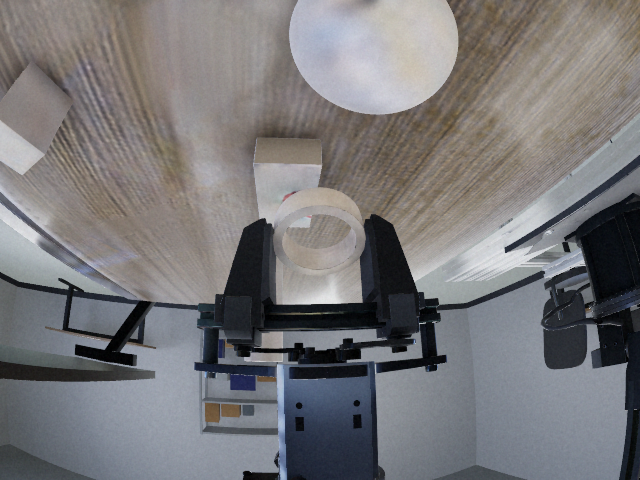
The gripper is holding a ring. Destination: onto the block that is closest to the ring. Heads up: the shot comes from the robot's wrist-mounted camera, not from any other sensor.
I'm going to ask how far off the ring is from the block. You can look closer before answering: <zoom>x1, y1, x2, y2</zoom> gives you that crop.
<zoom>210, 90, 450, 330</zoom>
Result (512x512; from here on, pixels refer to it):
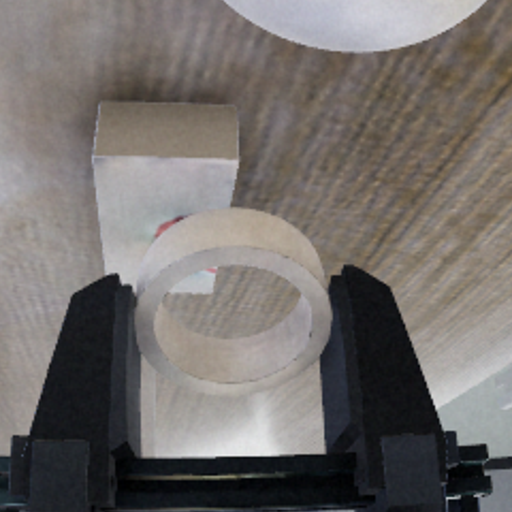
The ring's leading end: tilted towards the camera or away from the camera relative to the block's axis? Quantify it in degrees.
25.4° away
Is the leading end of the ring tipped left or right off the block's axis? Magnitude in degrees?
0.4° right
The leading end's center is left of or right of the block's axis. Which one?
right
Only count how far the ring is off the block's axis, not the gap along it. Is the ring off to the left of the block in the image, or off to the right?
It's off to the right.
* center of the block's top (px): [162, 237]
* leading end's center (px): [230, 285]
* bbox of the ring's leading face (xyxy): [138, 206, 322, 351]
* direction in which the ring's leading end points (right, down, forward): [-0.04, -0.66, 0.75]
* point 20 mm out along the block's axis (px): [160, 315]
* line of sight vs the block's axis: 59.0°
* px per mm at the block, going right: 4.3
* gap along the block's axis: 13.2 mm
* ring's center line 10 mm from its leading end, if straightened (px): [231, 326]
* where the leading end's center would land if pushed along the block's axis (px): [229, 235]
